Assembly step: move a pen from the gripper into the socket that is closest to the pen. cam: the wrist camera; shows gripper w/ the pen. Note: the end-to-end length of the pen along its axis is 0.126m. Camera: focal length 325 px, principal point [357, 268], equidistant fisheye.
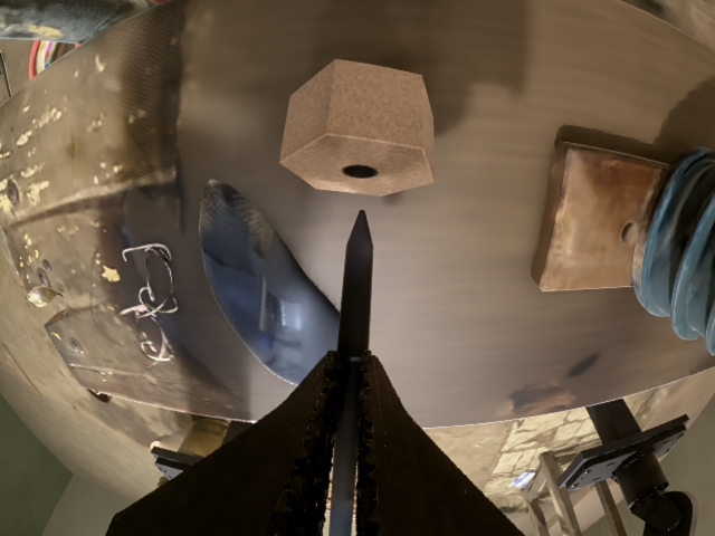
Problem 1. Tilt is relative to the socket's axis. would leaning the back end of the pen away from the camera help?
yes

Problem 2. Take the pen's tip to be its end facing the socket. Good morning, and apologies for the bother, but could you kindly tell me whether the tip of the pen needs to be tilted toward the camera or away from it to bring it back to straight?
Toward

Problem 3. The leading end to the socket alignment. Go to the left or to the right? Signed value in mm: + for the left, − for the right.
1.7

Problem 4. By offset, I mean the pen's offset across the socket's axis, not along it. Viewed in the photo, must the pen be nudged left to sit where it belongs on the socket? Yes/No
Yes

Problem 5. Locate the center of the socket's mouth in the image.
[359, 171]

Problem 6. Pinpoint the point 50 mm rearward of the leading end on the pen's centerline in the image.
[351, 363]

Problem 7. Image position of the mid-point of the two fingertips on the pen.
[351, 367]

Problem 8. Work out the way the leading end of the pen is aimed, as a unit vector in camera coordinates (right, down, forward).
[0.07, -0.97, 0.24]

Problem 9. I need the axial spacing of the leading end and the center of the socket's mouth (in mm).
14.0 mm

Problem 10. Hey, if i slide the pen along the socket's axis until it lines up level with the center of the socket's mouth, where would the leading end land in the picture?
[364, 172]

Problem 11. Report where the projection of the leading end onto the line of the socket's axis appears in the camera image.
[357, 210]
